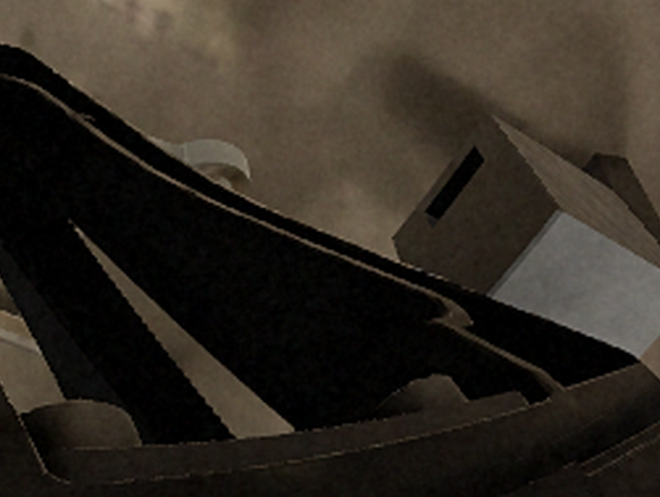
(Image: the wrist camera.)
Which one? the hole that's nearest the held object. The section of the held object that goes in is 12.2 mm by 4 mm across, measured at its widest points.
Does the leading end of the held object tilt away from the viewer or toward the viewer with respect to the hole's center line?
away
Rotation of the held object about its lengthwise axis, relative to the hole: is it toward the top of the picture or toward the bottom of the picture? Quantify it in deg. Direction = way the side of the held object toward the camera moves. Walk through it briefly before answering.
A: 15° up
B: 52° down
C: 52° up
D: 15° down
Across its leading end, its midline runs from [241, 179] to [244, 201]
Matched to the hole, that would run from [239, 182] to [246, 199]
So it's rolled about 15° toward the bottom of the picture
So: D
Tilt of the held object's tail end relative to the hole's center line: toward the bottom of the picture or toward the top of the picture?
down
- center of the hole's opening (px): [453, 187]
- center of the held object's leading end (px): [242, 190]
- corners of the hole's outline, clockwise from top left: [474, 145], [484, 160], [431, 229], [424, 211]
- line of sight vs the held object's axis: 62°
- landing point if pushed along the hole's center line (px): [407, 272]
